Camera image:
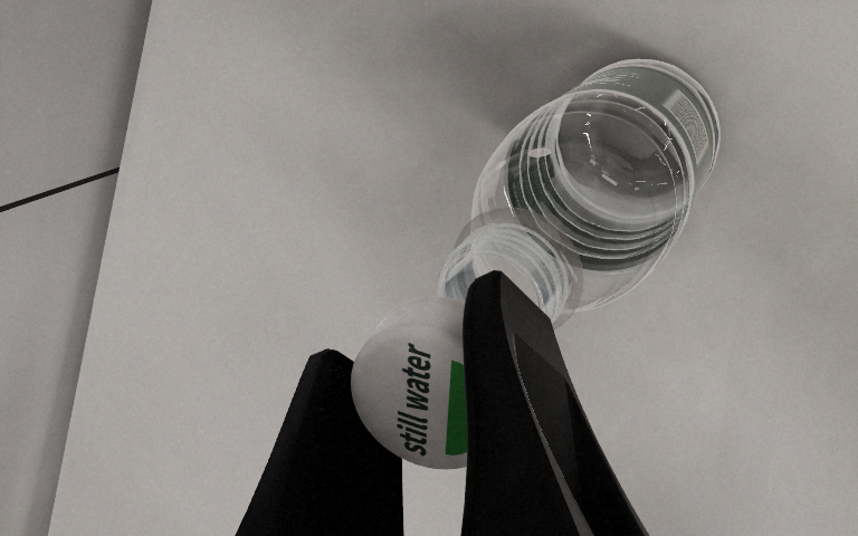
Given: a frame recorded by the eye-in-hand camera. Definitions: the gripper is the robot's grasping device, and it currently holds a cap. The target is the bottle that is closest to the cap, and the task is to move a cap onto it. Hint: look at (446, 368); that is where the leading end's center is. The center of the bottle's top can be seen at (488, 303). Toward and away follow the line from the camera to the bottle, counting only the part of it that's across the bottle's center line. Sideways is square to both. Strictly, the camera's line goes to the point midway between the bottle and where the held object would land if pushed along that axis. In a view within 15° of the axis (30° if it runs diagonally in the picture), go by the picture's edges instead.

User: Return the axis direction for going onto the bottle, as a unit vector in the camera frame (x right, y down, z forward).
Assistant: [0.42, -0.35, 0.84]
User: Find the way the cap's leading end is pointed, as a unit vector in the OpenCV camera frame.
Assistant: [0.32, -0.40, 0.86]
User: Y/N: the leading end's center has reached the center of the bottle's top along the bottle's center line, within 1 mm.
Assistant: no
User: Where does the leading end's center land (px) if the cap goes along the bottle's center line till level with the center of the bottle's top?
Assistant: (486, 321)
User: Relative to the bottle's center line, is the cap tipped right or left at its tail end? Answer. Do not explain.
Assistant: right
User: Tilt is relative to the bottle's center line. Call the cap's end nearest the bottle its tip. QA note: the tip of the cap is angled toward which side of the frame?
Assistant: Left
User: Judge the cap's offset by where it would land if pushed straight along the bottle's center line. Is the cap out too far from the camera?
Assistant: Yes
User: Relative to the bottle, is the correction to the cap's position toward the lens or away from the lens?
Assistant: Toward the lens
